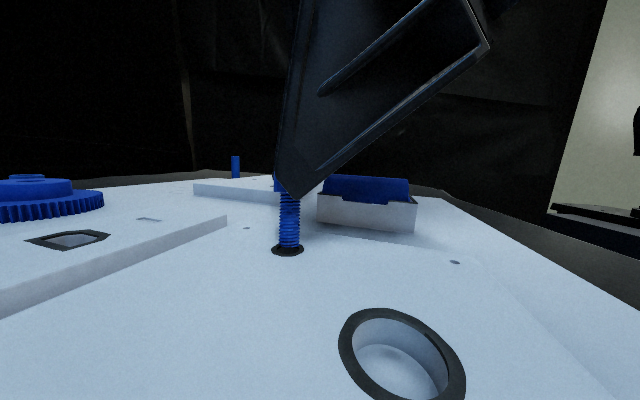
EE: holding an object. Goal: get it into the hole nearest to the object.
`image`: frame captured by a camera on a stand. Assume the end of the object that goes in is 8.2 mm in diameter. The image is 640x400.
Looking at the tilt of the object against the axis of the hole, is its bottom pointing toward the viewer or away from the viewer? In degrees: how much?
Toward, 11°

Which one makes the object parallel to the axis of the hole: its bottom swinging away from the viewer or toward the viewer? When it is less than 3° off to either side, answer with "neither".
Away

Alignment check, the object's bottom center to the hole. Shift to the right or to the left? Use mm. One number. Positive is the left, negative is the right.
0.3

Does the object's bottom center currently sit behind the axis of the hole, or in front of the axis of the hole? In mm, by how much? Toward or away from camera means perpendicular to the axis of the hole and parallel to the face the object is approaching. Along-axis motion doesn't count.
Behind, 0.1 mm

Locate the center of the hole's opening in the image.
(288, 249)

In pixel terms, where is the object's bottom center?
(288, 244)

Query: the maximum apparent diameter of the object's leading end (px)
22 px

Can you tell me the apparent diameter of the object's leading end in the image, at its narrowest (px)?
5 px

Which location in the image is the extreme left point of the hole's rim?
(276, 249)

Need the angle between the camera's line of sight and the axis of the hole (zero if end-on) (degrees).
65°

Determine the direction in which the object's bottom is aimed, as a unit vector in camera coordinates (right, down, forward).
[-0.03, 1.00, 0.01]

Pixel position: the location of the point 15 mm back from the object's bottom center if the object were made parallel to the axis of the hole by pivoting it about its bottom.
(289, 207)

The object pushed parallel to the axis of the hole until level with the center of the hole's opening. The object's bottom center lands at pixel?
(288, 248)
